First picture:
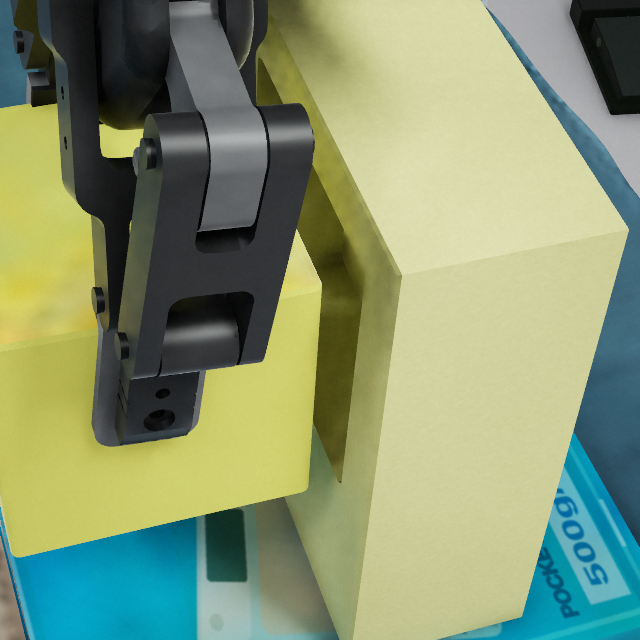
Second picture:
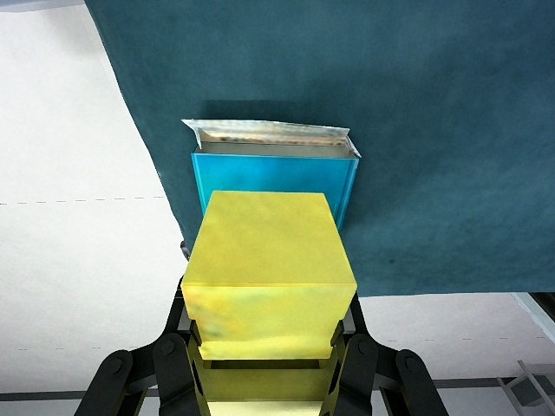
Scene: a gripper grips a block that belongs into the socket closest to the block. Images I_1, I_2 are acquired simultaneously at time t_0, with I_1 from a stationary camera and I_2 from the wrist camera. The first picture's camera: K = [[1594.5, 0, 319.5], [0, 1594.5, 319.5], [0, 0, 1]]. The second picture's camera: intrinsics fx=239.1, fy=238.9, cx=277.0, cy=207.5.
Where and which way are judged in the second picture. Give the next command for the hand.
It's lined up and straight, so push it straight in.
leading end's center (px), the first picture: (271, 280)
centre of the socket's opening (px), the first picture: (300, 272)
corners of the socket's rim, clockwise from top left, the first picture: (258, 52), (365, 274), (341, 489), (250, 272)
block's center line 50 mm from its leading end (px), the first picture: (56, 325)
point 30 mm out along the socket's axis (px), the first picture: (174, 297)
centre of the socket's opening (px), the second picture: (267, 310)
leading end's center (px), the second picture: (267, 304)
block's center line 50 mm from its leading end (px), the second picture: (269, 253)
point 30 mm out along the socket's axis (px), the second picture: (267, 284)
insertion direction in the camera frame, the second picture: [-0.04, 0.79, 0.61]
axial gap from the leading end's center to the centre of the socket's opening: 7.1 mm
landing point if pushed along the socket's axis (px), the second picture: (266, 309)
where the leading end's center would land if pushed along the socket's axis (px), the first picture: (300, 274)
